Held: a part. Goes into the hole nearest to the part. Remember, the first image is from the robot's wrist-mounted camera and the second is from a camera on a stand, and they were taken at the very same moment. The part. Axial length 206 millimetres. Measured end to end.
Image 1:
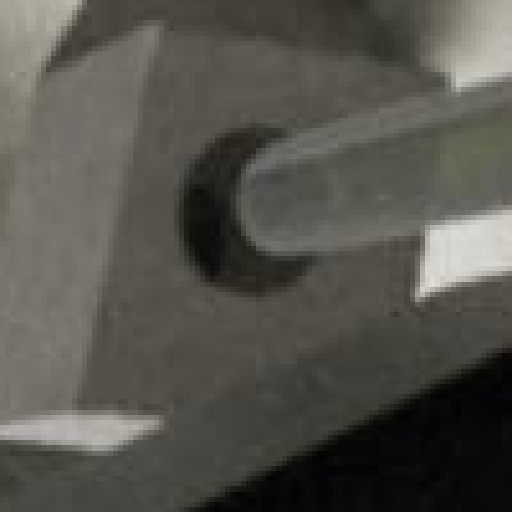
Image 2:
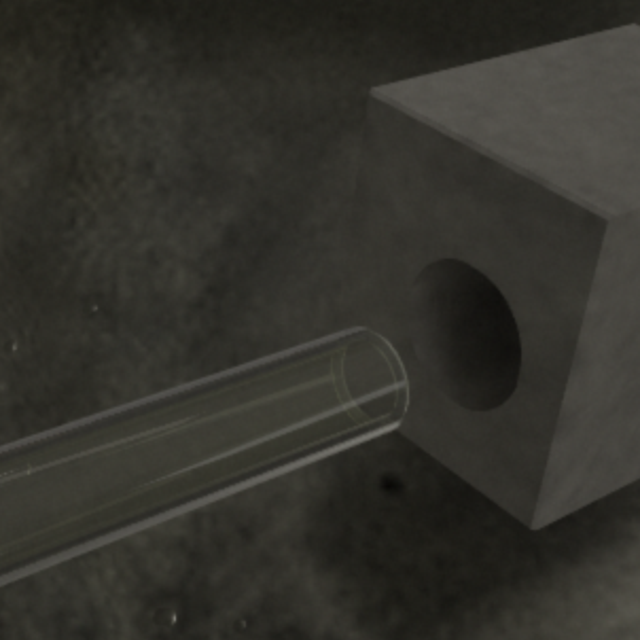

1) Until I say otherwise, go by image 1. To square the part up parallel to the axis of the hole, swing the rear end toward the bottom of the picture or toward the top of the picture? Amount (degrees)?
1° up

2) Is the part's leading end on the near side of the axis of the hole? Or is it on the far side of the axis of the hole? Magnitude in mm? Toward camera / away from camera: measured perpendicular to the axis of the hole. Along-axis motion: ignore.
1.7 mm to the near side

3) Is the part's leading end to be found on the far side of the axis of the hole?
No
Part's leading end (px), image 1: (288, 198)
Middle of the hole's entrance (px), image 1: (256, 210)
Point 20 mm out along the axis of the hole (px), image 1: (330, 187)
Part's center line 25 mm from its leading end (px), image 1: (388, 173)
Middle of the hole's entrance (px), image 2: (462, 335)
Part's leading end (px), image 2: (373, 378)
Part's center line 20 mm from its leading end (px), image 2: (202, 441)
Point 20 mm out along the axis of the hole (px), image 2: (310, 394)
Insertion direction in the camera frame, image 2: [0.80, -0.28, 0.53]
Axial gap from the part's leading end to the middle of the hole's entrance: 13.7 mm
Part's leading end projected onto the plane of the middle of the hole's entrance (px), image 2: (475, 338)
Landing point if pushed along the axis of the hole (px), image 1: (239, 213)
